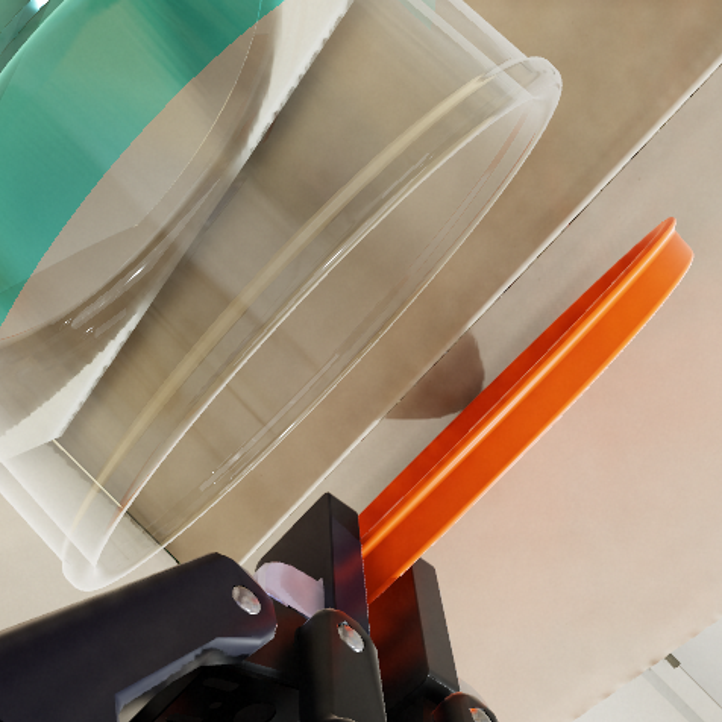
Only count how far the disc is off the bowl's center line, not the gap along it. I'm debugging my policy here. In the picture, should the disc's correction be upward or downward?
Upward
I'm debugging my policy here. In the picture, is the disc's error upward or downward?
Downward
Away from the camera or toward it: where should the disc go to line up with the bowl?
Toward it
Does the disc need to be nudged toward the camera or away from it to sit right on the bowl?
Toward it
